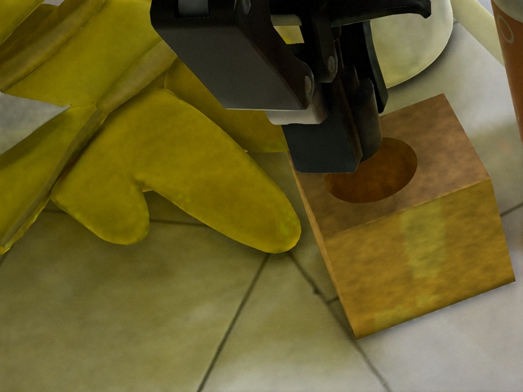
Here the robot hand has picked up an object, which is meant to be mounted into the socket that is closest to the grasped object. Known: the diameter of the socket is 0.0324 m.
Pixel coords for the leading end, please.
(342, 143)

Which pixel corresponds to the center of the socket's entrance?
(370, 169)

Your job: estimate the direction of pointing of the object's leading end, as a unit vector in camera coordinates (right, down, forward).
[0.18, 0.75, 0.63]

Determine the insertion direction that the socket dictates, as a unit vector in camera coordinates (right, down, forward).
[0.26, 0.72, 0.65]

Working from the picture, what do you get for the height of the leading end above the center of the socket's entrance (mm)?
16.2 mm

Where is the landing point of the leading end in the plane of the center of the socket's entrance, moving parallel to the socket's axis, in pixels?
(353, 178)

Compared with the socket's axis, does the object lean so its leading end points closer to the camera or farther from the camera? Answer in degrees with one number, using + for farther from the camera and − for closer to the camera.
-1

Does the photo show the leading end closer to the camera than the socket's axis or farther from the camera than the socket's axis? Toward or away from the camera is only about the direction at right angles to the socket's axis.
closer

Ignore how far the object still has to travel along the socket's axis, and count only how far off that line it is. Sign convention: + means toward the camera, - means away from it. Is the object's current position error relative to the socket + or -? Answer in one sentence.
The error is +.
